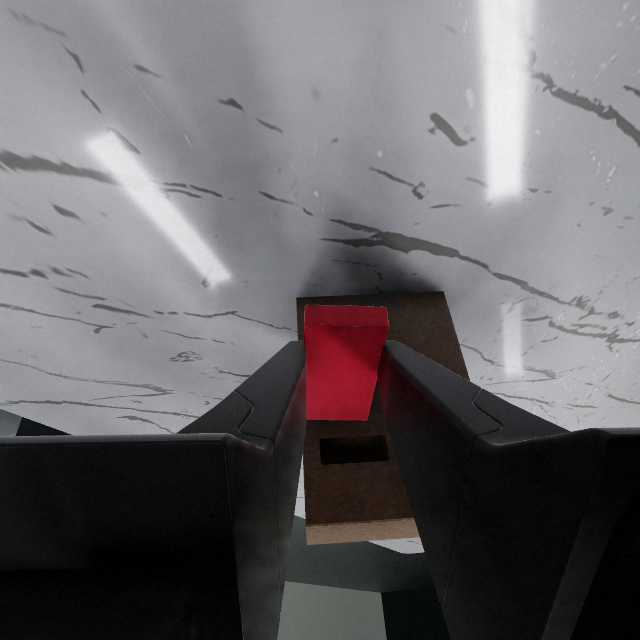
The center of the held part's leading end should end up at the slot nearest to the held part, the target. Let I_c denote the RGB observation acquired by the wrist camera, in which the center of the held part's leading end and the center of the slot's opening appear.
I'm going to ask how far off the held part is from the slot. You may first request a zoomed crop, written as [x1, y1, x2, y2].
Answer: [200, 260, 460, 520]
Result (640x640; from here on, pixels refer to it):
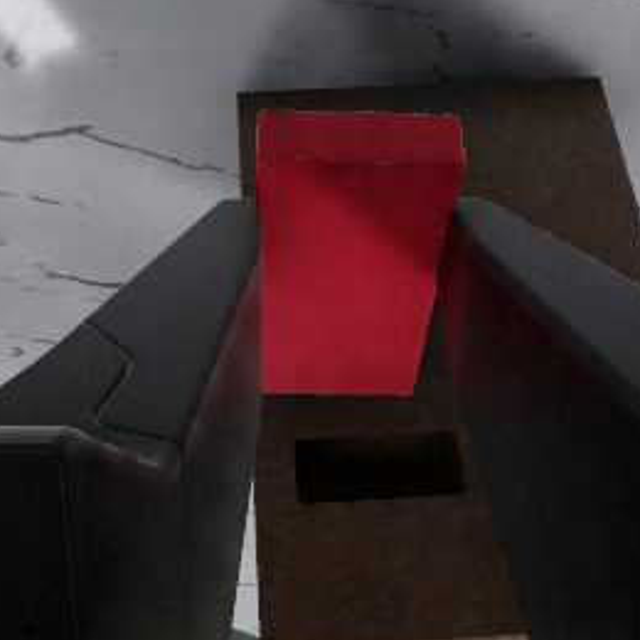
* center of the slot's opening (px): (378, 466)
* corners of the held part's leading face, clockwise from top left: (254, 347), (409, 350), (412, 397), (252, 394)
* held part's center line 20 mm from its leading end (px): (343, 279)
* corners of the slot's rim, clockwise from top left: (293, 440), (455, 430), (465, 494), (297, 504)
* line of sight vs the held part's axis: 31°
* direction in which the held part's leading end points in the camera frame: [-0.04, 0.67, 0.74]
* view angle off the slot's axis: 20°
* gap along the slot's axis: 1.14 cm
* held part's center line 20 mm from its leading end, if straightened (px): (339, 296)
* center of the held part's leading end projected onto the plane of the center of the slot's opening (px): (328, 407)
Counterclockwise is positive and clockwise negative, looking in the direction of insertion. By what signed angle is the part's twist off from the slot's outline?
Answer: -4°
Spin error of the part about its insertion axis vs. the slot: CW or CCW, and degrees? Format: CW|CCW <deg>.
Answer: CW 4
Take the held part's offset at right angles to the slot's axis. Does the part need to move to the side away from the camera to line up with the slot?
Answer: No
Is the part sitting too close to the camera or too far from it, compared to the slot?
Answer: Too far
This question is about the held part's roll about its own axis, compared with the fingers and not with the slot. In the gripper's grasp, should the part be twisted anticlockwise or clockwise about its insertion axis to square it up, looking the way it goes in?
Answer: Anticlockwise
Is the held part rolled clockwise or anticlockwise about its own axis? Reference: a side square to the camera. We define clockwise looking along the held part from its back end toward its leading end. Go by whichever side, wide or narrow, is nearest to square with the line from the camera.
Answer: anticlockwise
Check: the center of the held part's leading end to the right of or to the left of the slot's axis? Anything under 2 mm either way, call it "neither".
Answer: left
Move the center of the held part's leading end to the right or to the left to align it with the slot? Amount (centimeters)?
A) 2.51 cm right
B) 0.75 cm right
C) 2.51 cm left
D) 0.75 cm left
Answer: B
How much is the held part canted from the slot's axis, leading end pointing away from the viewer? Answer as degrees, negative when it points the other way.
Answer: -6
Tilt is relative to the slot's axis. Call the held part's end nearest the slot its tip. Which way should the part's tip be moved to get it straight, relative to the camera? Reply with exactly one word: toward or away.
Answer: away
